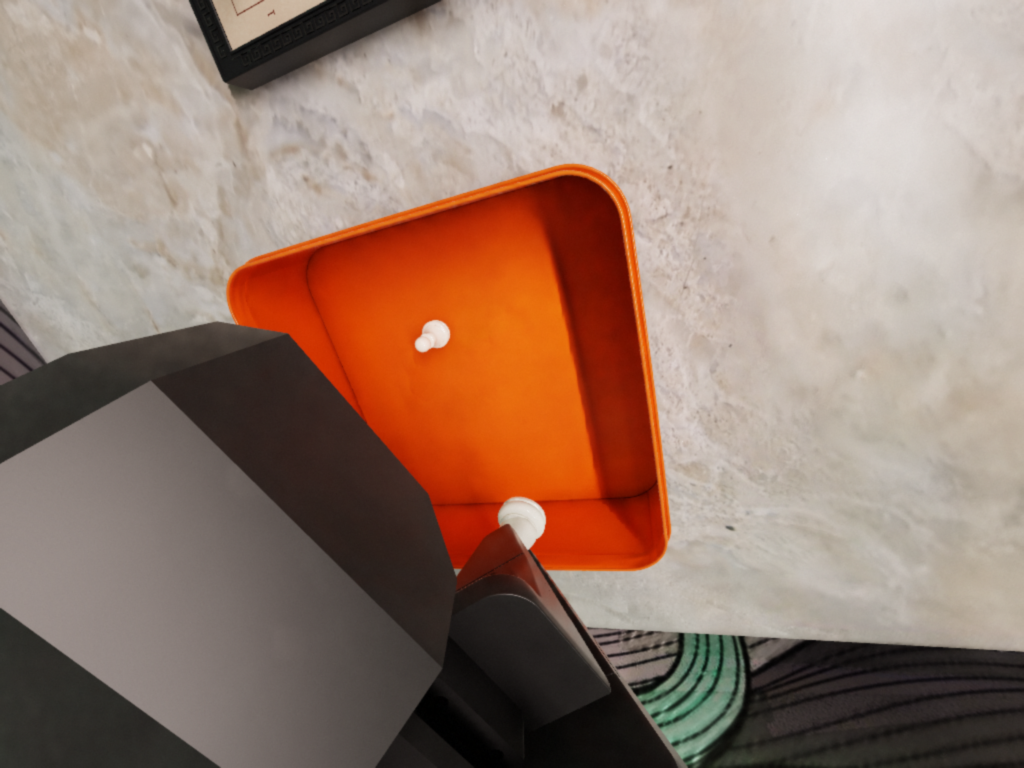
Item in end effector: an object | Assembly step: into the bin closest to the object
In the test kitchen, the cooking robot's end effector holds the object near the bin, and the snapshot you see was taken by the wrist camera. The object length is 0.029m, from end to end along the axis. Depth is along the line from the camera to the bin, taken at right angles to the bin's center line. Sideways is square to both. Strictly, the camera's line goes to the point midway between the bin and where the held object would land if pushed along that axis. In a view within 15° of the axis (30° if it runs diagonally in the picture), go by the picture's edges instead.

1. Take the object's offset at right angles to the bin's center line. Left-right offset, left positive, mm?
-45 mm
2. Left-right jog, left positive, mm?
45 mm
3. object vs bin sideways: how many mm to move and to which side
45 mm, left
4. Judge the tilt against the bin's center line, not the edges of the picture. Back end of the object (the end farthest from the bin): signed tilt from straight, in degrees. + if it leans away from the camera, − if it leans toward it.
4.9°
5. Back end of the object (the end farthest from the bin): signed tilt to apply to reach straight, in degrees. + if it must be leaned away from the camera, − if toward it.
-4.9°
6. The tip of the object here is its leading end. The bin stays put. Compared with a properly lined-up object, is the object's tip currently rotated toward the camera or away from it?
The tip is rotated 4.9° toward the camera.
